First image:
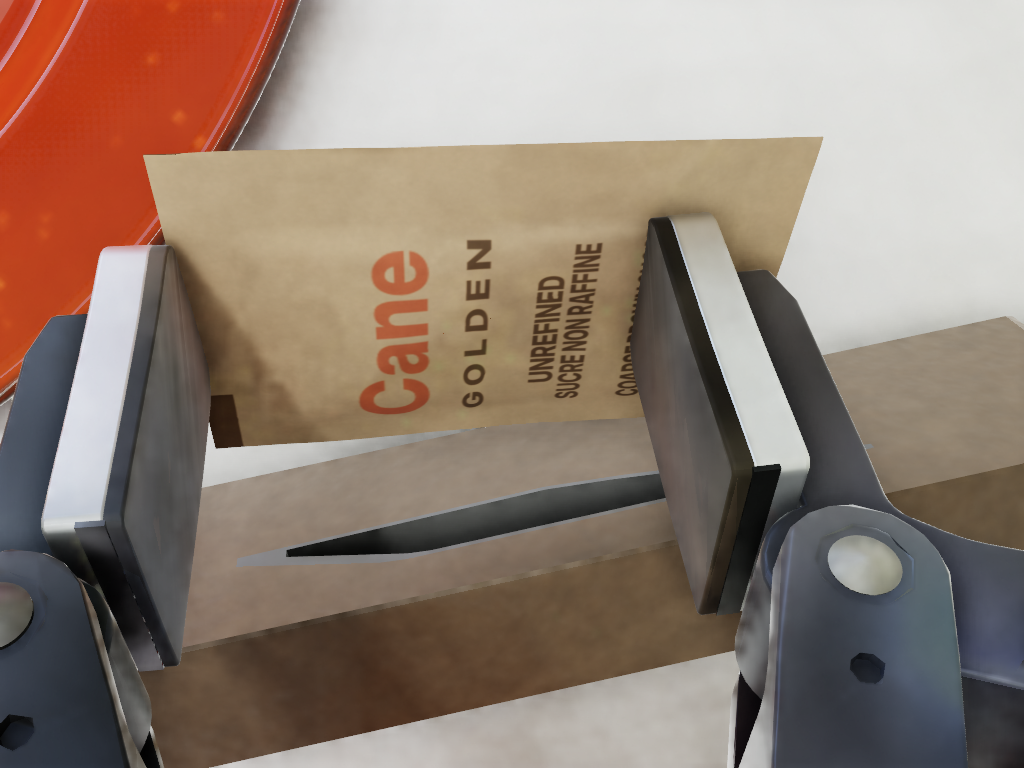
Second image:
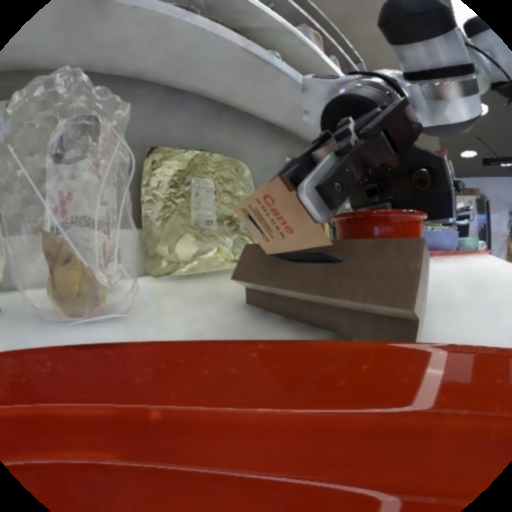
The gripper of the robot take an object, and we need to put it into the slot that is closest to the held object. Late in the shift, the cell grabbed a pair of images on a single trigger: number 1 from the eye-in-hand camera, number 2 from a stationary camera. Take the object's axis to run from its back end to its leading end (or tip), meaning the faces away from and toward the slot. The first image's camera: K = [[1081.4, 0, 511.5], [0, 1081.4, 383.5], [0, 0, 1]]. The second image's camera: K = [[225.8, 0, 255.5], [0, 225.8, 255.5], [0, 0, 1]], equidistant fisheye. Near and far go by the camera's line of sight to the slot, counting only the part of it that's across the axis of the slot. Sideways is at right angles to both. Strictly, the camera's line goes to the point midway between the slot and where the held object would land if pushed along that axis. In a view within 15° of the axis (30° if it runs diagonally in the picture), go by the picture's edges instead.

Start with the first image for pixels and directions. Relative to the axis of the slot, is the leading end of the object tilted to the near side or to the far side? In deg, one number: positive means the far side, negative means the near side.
22
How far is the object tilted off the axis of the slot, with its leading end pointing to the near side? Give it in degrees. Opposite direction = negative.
-22
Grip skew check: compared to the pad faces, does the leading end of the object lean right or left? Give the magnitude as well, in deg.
left, 2 deg
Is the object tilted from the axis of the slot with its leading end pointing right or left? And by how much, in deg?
left, 10 deg
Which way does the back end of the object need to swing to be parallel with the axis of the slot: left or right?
left
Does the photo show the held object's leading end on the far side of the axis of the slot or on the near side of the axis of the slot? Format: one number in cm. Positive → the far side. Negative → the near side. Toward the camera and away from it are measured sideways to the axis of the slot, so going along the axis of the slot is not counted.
0.13
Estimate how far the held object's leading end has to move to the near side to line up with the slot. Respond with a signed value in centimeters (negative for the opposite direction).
0.13
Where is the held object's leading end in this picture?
(481, 428)
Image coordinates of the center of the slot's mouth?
(553, 504)
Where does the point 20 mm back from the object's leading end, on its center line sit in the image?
(487, 313)
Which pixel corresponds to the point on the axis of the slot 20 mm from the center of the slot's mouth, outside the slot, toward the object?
(528, 367)
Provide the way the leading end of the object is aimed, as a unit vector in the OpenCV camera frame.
[-0.05, 0.66, 0.75]
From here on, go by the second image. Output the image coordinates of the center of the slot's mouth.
(299, 257)
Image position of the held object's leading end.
(294, 250)
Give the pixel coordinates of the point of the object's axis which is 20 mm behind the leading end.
(274, 224)
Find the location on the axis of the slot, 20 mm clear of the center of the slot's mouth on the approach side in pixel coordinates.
(279, 242)
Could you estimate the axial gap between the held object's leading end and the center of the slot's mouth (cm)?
1.24 cm
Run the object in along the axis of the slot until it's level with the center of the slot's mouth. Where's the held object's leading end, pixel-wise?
(306, 259)
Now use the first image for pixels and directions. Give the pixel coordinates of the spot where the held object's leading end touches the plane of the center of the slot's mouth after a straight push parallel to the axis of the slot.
(499, 510)
